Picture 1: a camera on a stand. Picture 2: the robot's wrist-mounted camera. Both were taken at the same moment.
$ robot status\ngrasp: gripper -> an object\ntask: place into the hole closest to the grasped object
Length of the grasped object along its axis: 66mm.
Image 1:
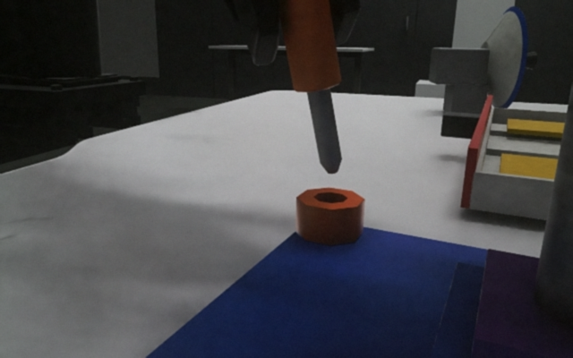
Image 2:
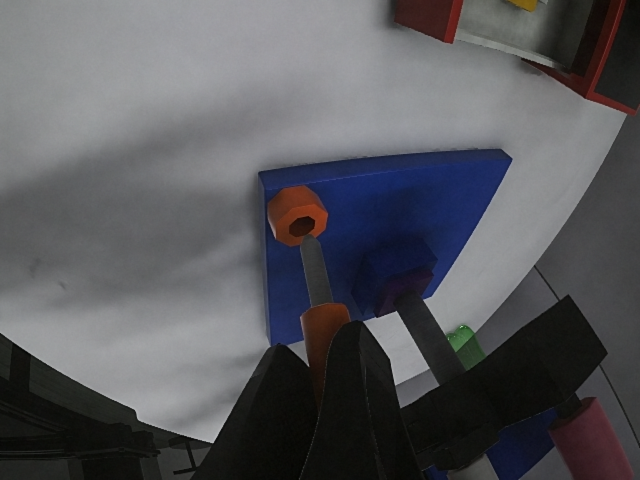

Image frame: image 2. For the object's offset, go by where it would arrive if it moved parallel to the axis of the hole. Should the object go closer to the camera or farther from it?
Farther
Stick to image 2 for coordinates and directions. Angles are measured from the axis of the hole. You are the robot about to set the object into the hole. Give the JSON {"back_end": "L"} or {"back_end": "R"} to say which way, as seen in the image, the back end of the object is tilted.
{"back_end": "L"}
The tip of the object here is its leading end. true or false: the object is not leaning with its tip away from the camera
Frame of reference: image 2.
true
